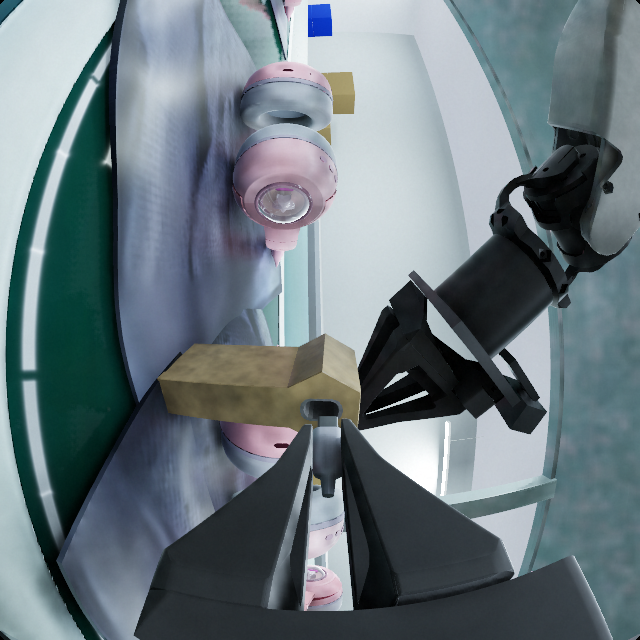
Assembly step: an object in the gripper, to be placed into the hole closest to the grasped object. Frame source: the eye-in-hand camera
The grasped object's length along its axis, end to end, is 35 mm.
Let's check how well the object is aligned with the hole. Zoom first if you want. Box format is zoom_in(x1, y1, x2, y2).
zoom_in(240, 350, 410, 520)
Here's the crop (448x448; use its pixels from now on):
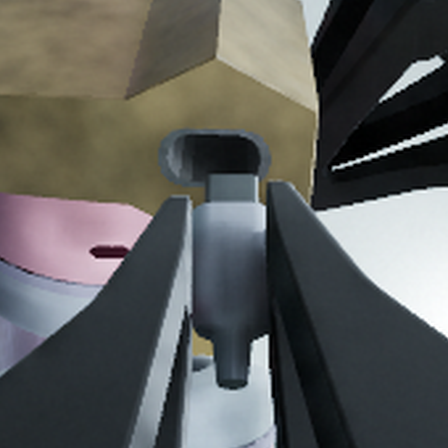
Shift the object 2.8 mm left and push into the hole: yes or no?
No. Swing the object's tail end 2° left and 17° towards the camera, pivoting on its leading end. Then make that move, and slide it straight in.
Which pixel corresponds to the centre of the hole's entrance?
(214, 159)
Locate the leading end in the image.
(231, 179)
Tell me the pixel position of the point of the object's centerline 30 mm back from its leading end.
(232, 354)
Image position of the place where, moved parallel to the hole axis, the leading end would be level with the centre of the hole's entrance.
(232, 159)
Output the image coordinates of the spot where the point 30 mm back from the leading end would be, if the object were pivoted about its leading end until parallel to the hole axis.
(226, 314)
